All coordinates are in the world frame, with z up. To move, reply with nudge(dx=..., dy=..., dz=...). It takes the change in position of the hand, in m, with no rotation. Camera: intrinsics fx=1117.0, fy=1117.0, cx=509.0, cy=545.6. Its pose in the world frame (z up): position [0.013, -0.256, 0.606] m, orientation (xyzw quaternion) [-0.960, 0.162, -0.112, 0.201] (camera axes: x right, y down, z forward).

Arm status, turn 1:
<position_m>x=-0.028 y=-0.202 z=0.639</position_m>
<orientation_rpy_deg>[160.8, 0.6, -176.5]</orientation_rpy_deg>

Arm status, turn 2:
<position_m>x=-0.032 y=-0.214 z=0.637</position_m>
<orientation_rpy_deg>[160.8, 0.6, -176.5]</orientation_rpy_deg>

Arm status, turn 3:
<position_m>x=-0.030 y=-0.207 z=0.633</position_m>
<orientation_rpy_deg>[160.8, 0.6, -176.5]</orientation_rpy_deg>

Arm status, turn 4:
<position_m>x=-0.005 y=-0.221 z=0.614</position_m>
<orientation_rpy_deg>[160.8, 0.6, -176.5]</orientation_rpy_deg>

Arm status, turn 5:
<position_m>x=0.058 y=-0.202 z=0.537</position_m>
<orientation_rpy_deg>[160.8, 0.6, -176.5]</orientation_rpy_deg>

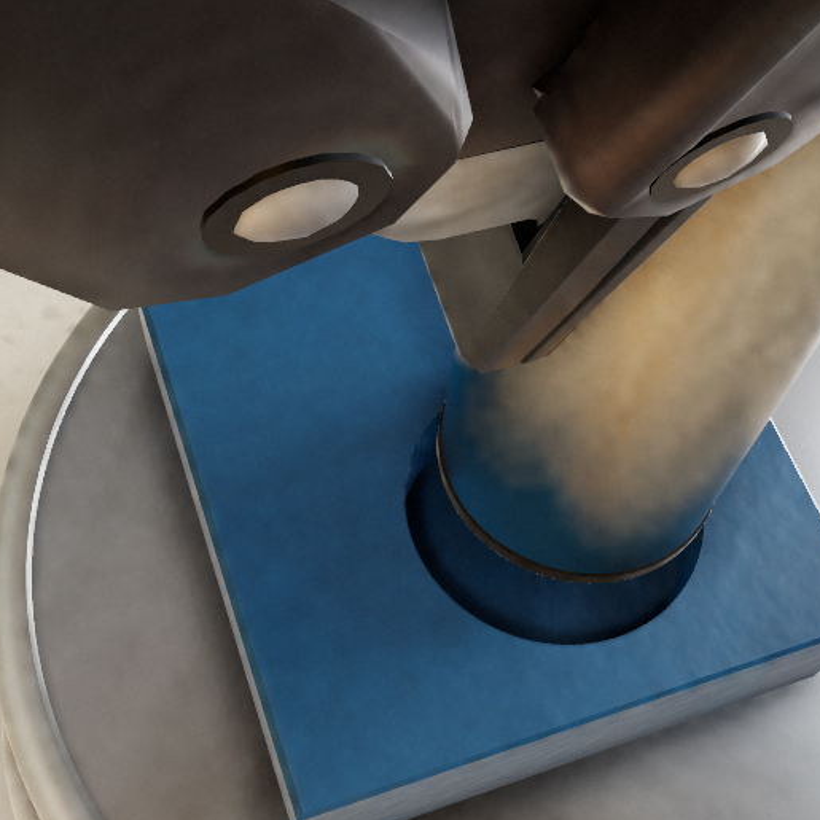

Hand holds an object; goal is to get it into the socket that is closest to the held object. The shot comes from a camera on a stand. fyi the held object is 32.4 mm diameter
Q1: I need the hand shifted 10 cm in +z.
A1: nudge(dx=0.000, dy=0.000, dz=0.100)
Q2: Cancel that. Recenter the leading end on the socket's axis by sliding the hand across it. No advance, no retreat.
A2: nudge(dx=-0.004, dy=-0.004, dz=0.000)
